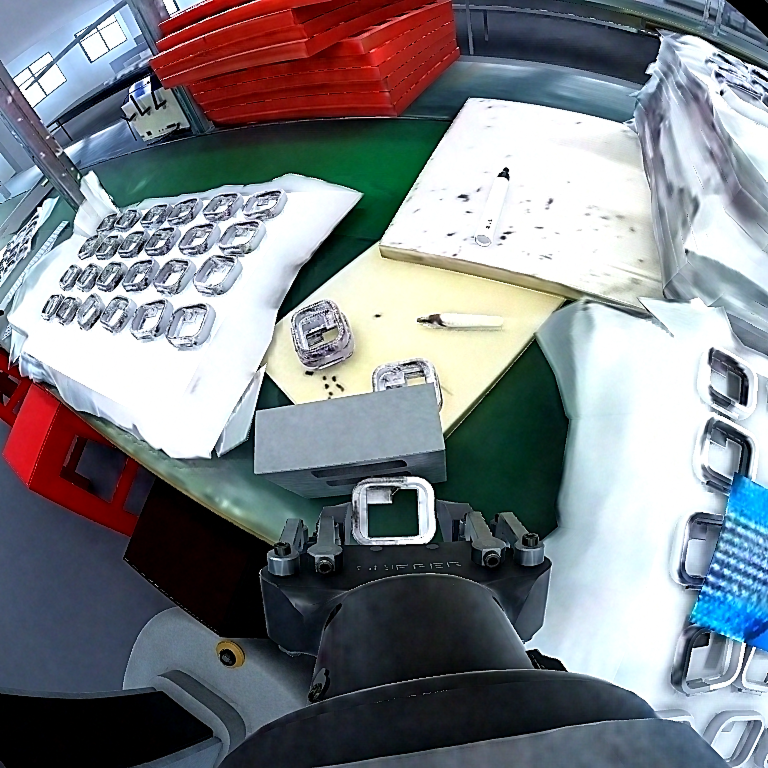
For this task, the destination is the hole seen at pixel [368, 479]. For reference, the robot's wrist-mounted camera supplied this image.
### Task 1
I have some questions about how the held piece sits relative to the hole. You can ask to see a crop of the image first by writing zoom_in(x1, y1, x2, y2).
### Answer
zoom_in(280, 340, 550, 610)
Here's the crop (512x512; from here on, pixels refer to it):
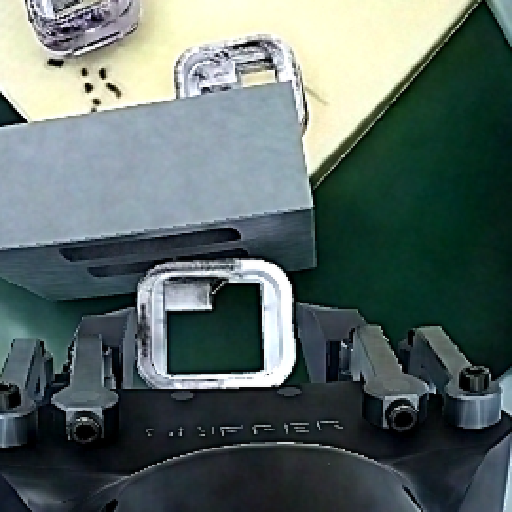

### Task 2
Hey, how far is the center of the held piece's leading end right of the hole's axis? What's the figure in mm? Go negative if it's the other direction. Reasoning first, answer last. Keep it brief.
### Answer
Leading end at (213, 259), hole at (167, 264)
Gap along the axis ≈ 2.7 mm
Pushed straight in, it lands at (212, 251)
Its miss has a component of 45.9 px right
Scale that way ≈ 3.04 px/mm
Offset = 45.9 / 3.04 = 15.1 mm
So: 15.1

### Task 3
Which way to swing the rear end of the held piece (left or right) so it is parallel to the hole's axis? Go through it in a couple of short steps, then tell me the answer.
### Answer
Leading end at (213, 259)
30 mm back along its center line: (215, 352)
If it were straight, that would be at (223, 351)
The difference has a component of 7.3 px left
At about 3.22 px/mm, that's 7.3 / 3.22 = 2.3 mm
Its rear end leans asin(2.3 / 30) = 4° that way, so its leading end points right
So: Right

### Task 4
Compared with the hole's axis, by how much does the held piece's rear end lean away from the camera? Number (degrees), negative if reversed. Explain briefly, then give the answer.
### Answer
If it were straight, the held piece would be seen about 77° from end-on
It's seen about 79° from end-on
Its rear end leans 79 - 77 = 2° away from the camera, so its leading end points toward the camera
So: 2

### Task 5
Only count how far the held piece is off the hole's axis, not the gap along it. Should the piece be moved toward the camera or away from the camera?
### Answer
away from the camera

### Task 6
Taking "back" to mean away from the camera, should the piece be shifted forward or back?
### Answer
back

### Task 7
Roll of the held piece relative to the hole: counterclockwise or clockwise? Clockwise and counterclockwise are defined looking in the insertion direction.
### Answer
Clockwise
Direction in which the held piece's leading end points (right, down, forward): [-0.02, -0.91, 0.41]
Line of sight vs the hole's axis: 77°
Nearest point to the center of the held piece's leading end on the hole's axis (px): (168, 271)
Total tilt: 5°
